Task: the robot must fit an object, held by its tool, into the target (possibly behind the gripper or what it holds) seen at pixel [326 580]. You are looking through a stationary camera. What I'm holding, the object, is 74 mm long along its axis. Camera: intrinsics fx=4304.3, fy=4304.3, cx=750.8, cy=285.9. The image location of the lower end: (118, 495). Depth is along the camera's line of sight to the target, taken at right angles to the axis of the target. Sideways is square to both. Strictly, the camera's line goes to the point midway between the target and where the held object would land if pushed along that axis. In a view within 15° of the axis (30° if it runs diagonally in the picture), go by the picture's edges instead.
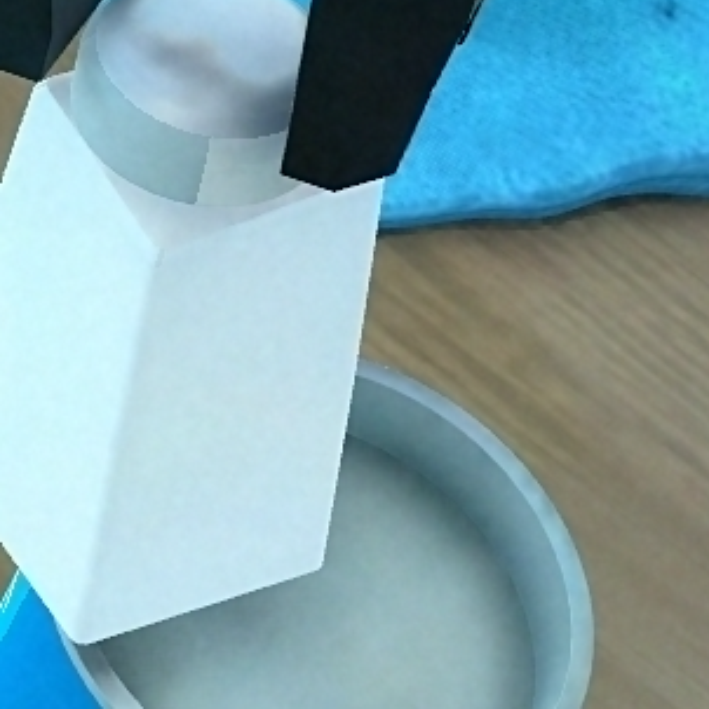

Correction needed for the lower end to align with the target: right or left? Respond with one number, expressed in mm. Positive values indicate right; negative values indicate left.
25.4
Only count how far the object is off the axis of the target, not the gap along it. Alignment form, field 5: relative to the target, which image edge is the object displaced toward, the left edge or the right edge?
Left edge
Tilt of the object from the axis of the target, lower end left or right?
Right
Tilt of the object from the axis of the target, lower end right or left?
Right
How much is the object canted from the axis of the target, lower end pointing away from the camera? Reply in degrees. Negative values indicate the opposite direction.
-2.1
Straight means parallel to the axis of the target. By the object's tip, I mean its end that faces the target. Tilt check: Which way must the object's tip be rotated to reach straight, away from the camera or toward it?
The tip must be rotated 2.1° away from the camera.
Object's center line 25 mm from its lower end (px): (154, 349)
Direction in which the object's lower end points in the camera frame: [-0.26, 0.67, 0.69]
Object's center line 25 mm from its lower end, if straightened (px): (184, 372)
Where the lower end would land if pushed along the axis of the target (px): (105, 519)
